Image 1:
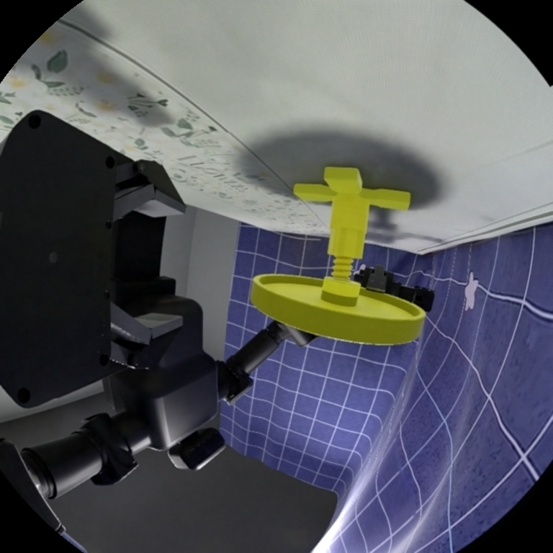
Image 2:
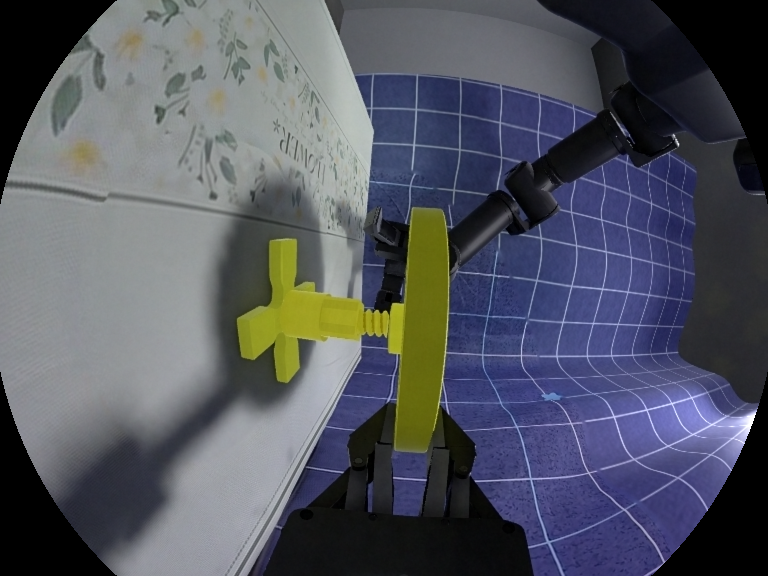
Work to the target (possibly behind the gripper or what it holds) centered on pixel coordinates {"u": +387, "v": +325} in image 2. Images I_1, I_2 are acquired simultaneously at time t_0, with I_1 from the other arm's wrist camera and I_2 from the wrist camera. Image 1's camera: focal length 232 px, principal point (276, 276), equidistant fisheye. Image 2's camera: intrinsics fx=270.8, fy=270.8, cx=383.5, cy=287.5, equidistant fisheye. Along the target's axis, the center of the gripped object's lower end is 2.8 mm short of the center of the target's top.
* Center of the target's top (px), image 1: (341, 277)
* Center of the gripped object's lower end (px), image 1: (342, 280)
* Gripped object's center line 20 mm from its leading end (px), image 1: (339, 298)
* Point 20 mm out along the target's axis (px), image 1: (338, 295)
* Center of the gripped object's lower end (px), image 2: (390, 328)
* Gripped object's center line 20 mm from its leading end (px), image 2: (415, 329)
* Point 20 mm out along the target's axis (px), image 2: (411, 327)
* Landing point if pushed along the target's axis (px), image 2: (387, 327)
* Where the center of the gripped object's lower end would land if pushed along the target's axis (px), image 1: (343, 277)

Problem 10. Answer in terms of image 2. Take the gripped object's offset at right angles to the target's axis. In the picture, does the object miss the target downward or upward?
It misses downward in the picture.

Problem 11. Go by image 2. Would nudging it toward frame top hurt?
No
